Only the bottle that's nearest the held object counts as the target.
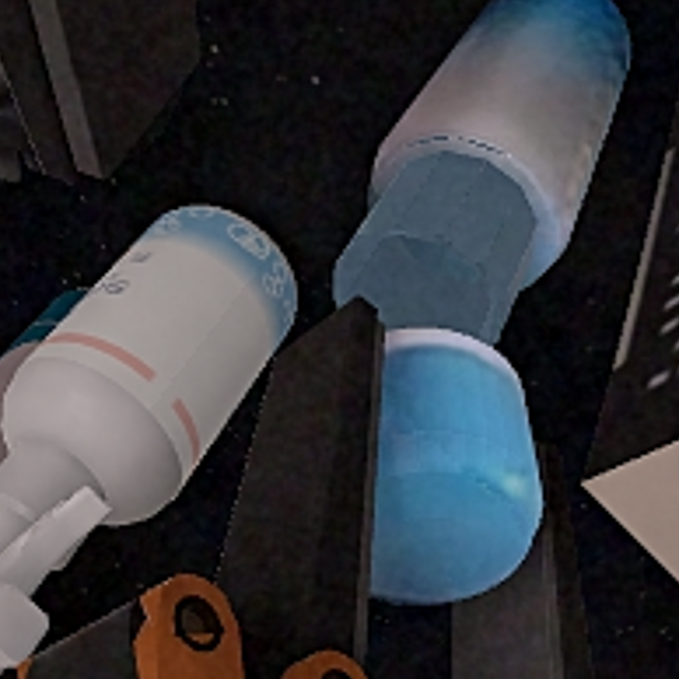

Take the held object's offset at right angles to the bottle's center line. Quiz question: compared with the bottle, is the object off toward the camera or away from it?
Away from it
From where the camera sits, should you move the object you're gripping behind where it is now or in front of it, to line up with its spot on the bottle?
In front
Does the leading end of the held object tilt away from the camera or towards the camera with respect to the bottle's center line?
away
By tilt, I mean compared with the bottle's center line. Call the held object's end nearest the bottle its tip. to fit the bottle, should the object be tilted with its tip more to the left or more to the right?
right
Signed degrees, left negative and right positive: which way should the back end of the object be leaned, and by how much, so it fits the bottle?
-20°
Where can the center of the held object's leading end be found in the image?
[416, 413]
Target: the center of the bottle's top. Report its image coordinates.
[414, 304]
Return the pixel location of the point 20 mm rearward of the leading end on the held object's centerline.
[422, 496]
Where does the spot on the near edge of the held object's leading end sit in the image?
[453, 331]
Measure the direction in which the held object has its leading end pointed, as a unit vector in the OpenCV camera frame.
[-0.02, -0.55, 0.83]
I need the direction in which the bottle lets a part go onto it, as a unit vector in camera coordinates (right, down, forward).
[0.35, -0.54, 0.76]
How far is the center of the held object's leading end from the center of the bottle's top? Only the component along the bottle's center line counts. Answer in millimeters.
15 mm
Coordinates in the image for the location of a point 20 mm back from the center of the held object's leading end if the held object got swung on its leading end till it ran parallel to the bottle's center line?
[376, 493]
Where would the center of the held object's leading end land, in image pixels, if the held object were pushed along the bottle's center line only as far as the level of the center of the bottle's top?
[442, 359]
